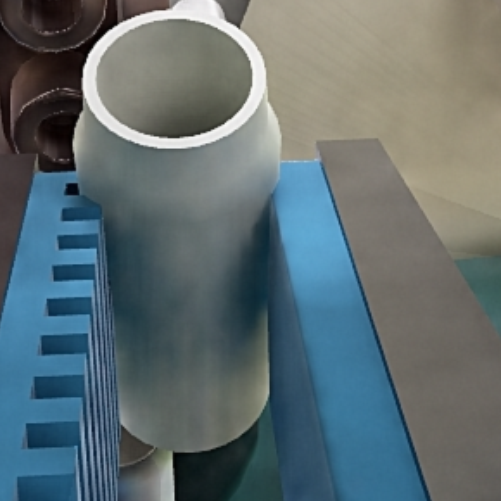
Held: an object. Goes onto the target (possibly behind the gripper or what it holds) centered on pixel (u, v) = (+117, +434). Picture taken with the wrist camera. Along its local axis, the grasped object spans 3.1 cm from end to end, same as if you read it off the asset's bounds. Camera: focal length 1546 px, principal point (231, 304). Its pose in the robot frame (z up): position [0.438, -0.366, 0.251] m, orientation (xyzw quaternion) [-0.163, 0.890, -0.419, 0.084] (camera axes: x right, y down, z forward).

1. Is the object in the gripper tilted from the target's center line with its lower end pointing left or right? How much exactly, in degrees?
Right, 1°
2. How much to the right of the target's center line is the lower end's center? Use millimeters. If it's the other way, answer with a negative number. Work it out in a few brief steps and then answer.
Lower end at (188, 382), target at (117, 434)
Gap along the axis ≈ 4.2 mm
Pushed straight on, it lands at (189, 428)
Its miss has a component of 73.2 px right
Scale that way ≈ 14.68 px/mm
Offset = 73.2 / 14.68 = 5.0 mm
Final answer: 5.0
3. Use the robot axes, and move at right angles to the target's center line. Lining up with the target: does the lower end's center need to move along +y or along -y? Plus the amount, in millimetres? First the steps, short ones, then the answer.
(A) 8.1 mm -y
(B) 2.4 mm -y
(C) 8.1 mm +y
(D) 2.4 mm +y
Move right ≈ -5.0 mm, along [-0.90, -0.44, 0.00]
Move to the far side ≈ -0.2 mm, along [0.44, -0.90, 0.00]
y: -5.0 × -0.44 + -0.2 × -0.9 = 2.4 mm
Final answer: D
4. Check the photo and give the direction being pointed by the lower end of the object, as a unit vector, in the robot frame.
[0.12, -0.28, -0.95]
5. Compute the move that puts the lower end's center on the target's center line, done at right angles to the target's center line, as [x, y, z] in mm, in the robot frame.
[4.4, 2.3, 0.0]
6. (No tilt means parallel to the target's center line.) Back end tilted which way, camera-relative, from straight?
Toward the camera.
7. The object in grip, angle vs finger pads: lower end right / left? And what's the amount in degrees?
0°
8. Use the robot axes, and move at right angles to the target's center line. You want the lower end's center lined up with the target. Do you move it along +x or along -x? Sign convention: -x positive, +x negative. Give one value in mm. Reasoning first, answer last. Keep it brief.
Move right ≈ -5.0 mm, along [-0.90, -0.44, 0.00]
Move to the far side ≈ -0.2 mm, along [0.44, -0.90, 0.00]
x: -5.0 × -0.9 + -0.2 × 0.44 = 4.4 mm
Final answer: -4.4
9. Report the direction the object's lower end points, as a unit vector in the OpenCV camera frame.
[0.00, 0.54, 0.84]
